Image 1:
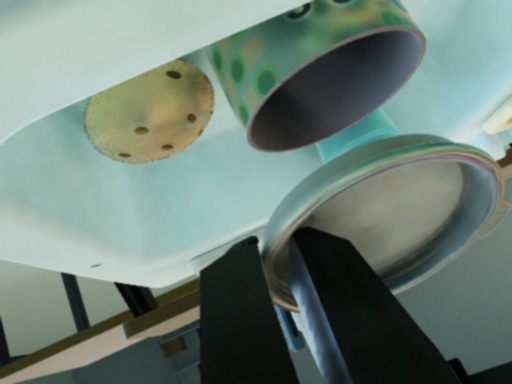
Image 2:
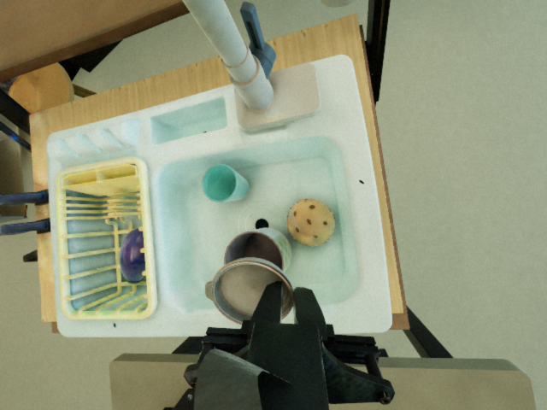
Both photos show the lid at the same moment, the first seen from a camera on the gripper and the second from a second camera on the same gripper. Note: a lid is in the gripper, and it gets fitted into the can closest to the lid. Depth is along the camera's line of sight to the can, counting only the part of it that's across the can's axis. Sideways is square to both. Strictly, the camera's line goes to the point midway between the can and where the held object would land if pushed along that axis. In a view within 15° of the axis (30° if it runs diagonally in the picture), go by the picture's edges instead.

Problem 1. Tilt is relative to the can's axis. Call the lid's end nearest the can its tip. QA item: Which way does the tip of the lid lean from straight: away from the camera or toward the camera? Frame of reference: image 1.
The tip leans 24° away from the camera.
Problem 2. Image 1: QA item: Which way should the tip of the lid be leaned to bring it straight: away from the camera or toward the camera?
The tip should be leaned 24° toward the camera.
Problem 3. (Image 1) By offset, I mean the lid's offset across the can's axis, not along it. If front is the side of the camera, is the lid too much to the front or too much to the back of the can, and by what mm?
Too much to the front, 15.1 mm.
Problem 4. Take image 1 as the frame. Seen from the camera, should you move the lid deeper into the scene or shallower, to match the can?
Deeper
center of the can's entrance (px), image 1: [334, 100]
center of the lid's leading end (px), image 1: [366, 220]
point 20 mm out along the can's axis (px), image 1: [364, 152]
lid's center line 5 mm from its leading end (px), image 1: [374, 234]
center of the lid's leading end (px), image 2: [253, 287]
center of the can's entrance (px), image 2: [252, 262]
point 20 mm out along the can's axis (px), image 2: [246, 267]
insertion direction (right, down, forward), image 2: [0.22, 0.03, 0.97]
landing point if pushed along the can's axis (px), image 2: [266, 273]
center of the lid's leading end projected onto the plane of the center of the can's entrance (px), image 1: [300, 97]
